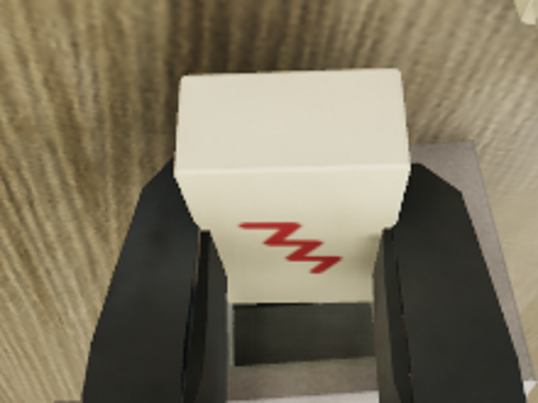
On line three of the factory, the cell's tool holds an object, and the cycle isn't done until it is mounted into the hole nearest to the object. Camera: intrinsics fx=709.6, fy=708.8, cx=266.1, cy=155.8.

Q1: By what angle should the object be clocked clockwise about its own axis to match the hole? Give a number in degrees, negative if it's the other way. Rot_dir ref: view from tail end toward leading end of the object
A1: -3
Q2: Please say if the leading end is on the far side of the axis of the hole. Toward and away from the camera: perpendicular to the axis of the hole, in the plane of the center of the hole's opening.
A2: yes
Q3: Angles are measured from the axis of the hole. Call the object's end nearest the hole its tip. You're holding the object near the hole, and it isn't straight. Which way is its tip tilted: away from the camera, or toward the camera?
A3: away
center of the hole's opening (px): (303, 322)
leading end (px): (301, 267)
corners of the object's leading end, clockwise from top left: (229, 234), (372, 230), (377, 302), (227, 304)
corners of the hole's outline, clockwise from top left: (227, 290), (372, 279), (383, 356), (229, 367)
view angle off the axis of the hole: 21°
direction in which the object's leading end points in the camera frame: [0.06, 0.45, 0.89]
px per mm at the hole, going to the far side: 4.6
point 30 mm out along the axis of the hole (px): (298, 258)
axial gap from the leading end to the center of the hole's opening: 10.2 mm
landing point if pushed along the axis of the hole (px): (302, 287)
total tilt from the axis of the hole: 7°
